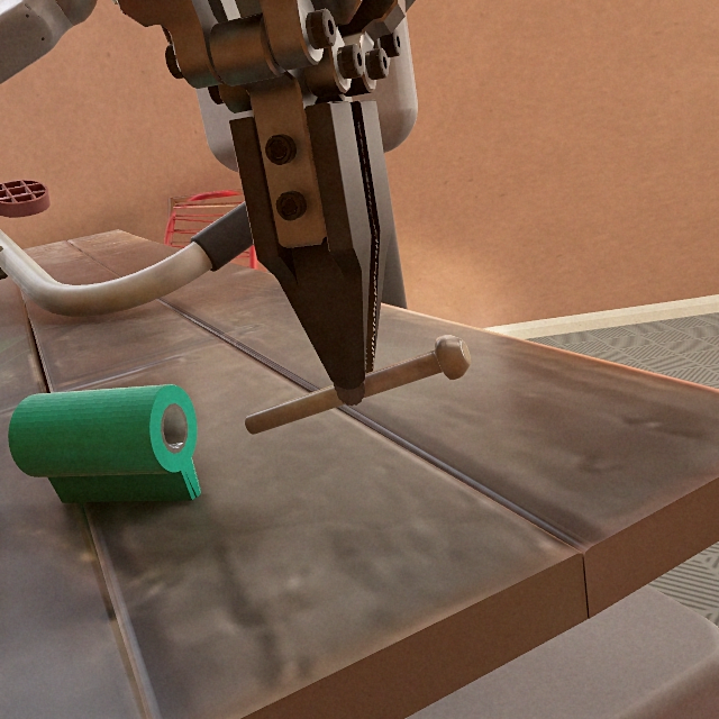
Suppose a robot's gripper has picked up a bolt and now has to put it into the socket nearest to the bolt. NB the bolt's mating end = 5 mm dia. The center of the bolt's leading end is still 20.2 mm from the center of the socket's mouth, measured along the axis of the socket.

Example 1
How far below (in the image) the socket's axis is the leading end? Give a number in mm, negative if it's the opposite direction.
+0.1

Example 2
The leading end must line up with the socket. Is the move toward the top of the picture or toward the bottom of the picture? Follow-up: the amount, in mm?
up, 0.1 mm

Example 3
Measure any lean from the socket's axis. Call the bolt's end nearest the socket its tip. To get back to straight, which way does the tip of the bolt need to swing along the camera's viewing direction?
Toward the camera

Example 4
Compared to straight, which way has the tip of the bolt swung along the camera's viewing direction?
Away from the camera

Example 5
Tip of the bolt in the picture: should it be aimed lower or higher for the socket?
higher

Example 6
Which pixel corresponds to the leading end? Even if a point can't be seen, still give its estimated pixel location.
[250, 424]

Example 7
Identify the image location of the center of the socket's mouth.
[174, 428]

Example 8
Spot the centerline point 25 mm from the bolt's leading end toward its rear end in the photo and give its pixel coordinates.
[342, 393]

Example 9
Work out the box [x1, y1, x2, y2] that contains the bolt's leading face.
[243, 414, 256, 434]

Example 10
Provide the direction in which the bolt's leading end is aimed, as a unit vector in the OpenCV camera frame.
[-0.87, 0.31, 0.38]

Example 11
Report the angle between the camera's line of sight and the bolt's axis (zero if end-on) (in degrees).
57.9 degrees

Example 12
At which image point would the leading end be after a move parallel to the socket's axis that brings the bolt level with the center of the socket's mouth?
[174, 428]

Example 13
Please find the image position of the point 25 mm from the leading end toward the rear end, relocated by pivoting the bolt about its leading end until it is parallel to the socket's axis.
[351, 419]
